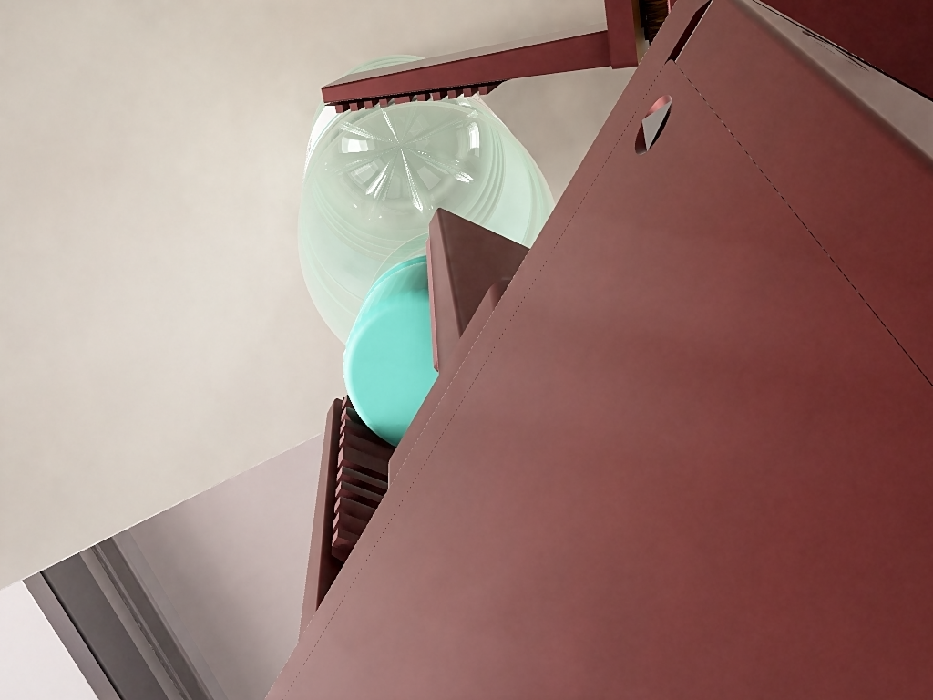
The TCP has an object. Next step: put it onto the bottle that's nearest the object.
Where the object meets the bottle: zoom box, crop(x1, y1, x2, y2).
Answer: crop(320, 190, 700, 570)
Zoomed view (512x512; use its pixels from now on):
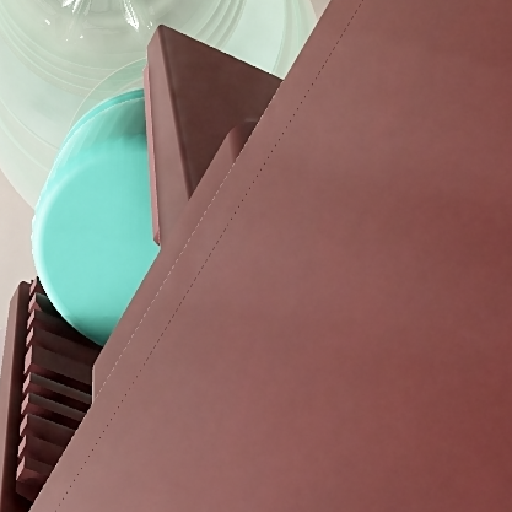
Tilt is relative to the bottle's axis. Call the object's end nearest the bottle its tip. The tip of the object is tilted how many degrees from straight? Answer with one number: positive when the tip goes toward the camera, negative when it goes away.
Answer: +2°
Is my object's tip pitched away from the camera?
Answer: No.
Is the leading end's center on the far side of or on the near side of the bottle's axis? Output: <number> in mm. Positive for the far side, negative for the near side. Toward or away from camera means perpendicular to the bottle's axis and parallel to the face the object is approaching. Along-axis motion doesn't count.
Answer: -1.4
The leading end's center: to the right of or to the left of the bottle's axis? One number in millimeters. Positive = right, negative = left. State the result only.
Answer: -1.9
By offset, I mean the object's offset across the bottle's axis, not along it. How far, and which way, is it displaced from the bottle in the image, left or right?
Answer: 1.9 mm left
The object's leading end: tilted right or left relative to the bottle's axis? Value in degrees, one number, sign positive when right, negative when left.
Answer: 14
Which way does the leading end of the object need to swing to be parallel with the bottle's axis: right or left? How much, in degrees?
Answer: 14° left
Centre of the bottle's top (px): (178, 167)
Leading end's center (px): (172, 198)
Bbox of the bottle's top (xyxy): [62, 55, 291, 274]
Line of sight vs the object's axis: 26°
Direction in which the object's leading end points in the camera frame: [0.12, -0.43, 0.90]
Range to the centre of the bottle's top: 21.7 cm
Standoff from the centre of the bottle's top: 16.0 mm
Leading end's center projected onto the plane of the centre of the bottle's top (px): (162, 162)
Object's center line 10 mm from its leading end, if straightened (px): (179, 224)
